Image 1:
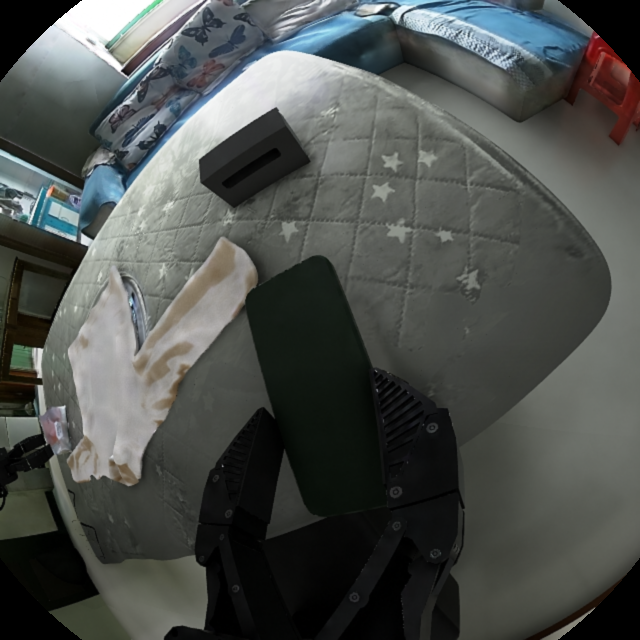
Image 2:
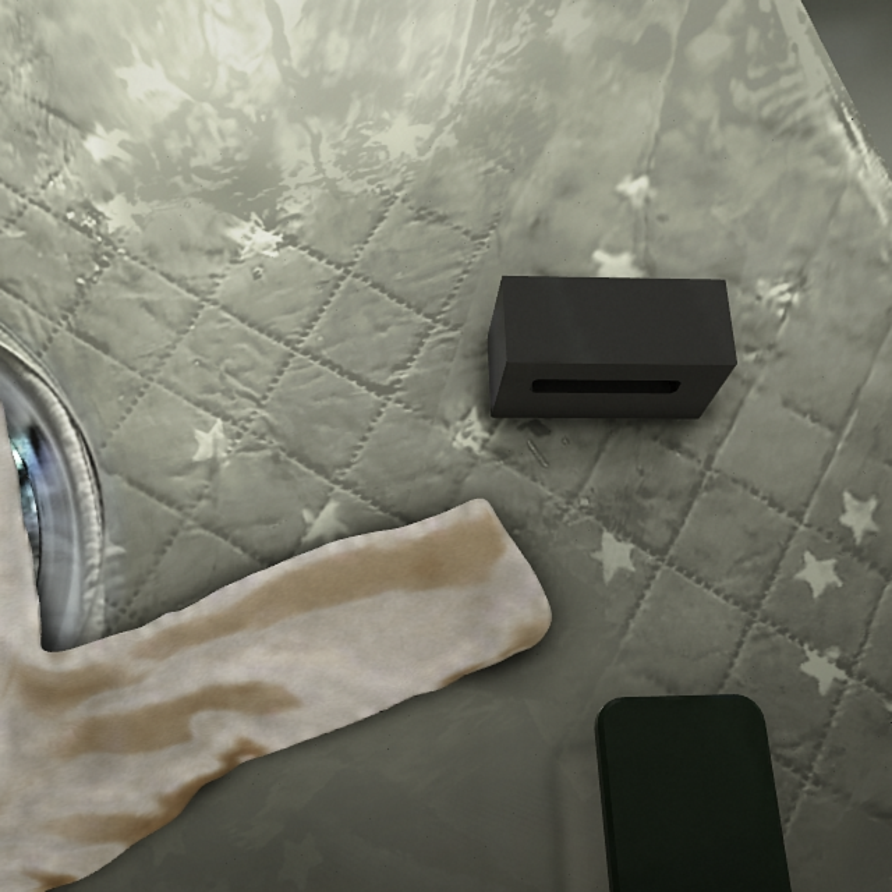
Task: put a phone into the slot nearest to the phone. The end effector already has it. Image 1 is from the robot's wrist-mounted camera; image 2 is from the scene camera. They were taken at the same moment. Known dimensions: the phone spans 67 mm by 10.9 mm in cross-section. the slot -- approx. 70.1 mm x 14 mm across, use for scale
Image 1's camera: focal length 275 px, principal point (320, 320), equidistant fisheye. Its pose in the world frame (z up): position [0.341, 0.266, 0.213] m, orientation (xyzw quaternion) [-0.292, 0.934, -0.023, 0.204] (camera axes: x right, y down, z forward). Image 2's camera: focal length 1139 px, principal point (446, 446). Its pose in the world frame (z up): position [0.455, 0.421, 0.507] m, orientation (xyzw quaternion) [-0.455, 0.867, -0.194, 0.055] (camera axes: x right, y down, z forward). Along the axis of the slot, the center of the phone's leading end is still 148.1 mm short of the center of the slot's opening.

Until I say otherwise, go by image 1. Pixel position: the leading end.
(283, 274)
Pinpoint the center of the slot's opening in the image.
(250, 168)
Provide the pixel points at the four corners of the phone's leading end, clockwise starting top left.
(246, 290), (316, 252), (322, 257), (254, 294)
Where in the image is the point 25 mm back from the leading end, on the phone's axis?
(293, 306)
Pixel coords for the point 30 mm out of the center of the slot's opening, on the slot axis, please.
(255, 186)
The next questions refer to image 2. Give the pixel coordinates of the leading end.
(676, 697)
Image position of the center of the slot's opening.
(605, 386)
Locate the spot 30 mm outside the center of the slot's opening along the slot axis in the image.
(610, 446)
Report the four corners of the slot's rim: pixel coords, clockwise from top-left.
(532, 379), (682, 380), (674, 393), (528, 392)
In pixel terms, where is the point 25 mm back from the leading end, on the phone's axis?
(684, 761)
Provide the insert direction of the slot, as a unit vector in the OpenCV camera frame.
[-0.03, -0.92, 0.39]
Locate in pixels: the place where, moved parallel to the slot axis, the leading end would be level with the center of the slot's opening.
(640, 363)
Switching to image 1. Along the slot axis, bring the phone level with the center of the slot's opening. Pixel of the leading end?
(247, 149)
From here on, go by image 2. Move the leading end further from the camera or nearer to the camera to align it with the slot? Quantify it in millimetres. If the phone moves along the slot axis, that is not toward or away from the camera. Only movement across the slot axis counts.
20 mm further
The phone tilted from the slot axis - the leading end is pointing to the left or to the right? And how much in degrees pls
1 deg left
